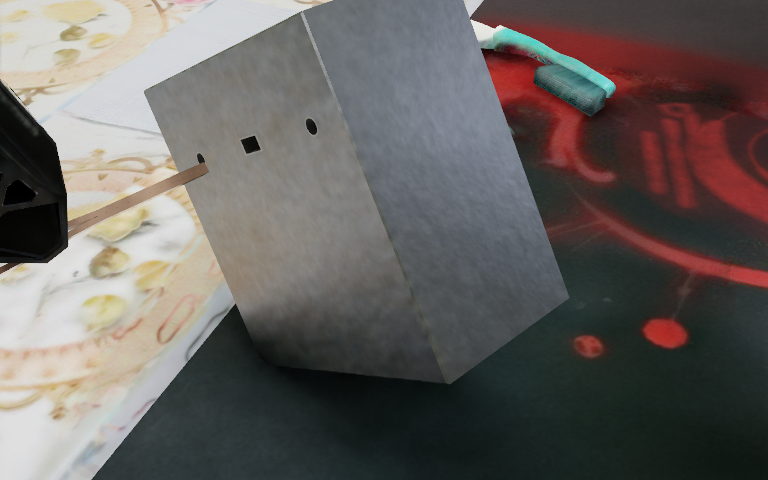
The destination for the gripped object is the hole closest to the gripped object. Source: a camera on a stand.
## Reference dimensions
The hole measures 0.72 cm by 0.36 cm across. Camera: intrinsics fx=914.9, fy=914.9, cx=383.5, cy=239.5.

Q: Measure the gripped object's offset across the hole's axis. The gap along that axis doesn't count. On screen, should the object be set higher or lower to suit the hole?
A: higher

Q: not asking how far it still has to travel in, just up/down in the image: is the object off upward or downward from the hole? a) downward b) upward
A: a

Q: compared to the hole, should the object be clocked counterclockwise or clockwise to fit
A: clockwise
